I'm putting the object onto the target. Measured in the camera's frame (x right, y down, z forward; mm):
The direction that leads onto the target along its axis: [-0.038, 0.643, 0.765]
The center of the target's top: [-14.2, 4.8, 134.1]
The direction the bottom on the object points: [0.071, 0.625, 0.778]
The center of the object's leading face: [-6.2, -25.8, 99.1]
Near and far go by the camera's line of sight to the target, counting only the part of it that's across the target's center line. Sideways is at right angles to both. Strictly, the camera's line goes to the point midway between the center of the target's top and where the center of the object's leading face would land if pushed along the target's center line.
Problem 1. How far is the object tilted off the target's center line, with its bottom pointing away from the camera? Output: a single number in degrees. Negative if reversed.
1
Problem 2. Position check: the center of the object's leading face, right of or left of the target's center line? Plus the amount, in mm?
Right, 6 mm
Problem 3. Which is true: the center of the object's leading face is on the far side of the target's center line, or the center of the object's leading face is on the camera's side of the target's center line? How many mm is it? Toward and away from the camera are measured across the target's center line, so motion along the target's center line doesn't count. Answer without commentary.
0 mm
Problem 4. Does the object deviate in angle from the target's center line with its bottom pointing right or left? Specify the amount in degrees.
Right, 6°
